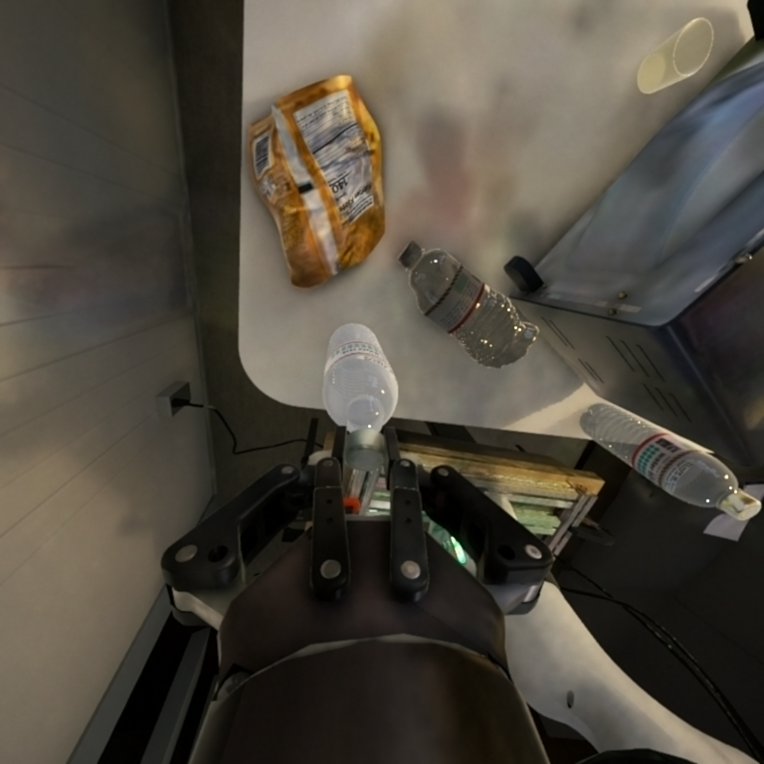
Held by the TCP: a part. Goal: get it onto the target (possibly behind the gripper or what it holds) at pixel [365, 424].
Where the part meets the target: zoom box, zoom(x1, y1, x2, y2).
zoom(340, 390, 450, 500)
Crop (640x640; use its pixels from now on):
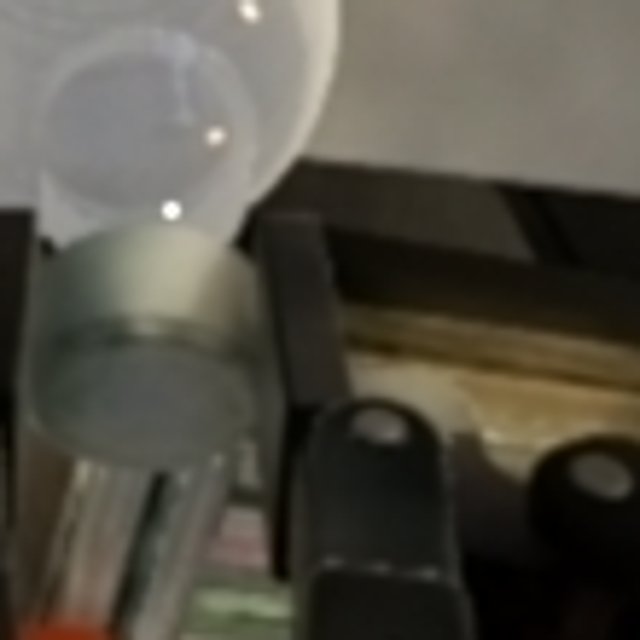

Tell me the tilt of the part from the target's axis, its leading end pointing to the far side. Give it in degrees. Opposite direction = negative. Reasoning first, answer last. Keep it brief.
If it were straight, the part would be seen about 36° from end-on
It's seen about 50° from end-on
Its tail end leans 50 - 36 = 14° to the far side, so its leading end points to the near side
=> -14

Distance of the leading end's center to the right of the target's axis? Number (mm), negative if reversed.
-1.4

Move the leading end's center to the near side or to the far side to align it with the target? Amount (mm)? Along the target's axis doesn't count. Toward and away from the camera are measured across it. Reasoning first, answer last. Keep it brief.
Leading end at [148, 304], target at [145, 198]
Gap along the axis ≈ 6.8 mm
Pushed straight on, it lands at [143, 270]
Its miss has a component of 70.9 px to the far side
Scale that way ≈ 7.19 px/mm
Offset = 70.9 / 7.19 = 9.9 mm
=> near side, 9.9 mm
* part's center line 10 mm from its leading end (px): [146, 375]
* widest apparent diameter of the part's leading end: 237 px
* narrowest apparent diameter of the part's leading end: 153 px
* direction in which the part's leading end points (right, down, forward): [-0.02, -0.62, 0.79]
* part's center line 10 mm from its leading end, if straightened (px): [156, 358]
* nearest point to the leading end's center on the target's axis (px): [150, 230]
